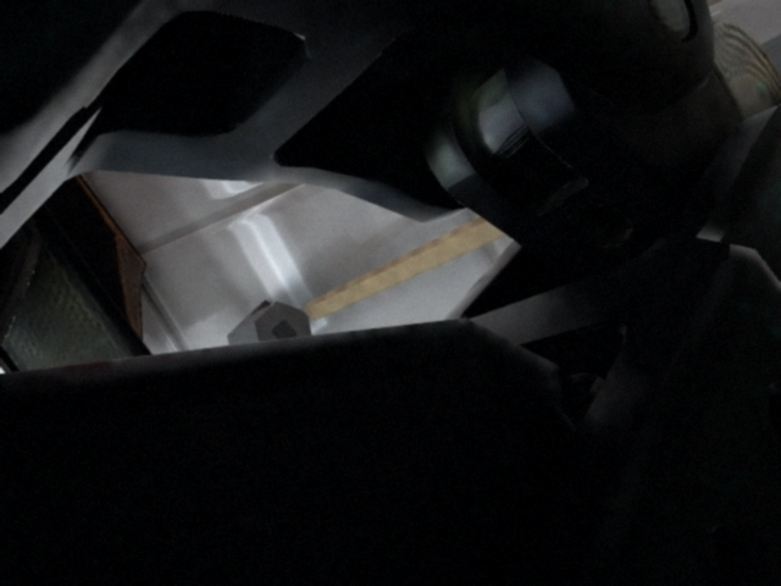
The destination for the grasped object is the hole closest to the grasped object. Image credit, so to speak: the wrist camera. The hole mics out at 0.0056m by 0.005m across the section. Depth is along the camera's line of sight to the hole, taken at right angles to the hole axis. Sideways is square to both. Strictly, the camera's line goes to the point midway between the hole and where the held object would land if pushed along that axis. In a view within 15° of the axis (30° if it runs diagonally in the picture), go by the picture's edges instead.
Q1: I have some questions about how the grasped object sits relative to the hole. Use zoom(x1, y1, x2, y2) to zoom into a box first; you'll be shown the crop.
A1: zoom(230, 240, 390, 400)
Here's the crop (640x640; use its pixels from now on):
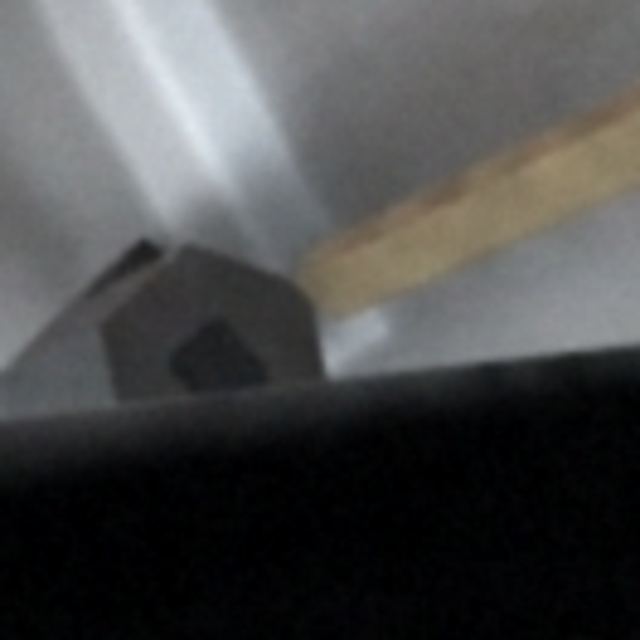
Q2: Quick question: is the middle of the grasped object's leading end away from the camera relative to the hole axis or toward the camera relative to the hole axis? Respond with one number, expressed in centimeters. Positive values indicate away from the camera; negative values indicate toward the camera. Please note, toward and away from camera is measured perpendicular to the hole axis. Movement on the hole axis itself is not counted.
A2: 0.89
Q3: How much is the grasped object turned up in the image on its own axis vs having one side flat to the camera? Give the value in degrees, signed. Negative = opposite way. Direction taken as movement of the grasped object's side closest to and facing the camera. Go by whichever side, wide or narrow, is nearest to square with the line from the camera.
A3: -25
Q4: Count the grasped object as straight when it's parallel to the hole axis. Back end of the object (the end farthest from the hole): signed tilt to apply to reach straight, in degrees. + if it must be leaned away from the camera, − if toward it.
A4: -9°
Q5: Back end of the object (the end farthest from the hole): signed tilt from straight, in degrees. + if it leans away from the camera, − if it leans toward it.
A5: 9°
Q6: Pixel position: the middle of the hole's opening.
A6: [219, 369]
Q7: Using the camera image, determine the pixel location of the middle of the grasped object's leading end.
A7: [330, 282]
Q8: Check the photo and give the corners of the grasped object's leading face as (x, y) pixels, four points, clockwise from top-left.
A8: [321, 239], [368, 283], [339, 325], [291, 281]
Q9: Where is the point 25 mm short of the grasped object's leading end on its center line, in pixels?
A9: [535, 184]
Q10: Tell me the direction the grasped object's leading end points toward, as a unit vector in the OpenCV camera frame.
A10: [-0.57, 0.25, 0.78]
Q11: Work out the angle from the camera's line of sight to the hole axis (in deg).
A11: 21°
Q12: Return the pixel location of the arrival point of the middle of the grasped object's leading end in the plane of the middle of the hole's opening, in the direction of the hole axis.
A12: [320, 286]
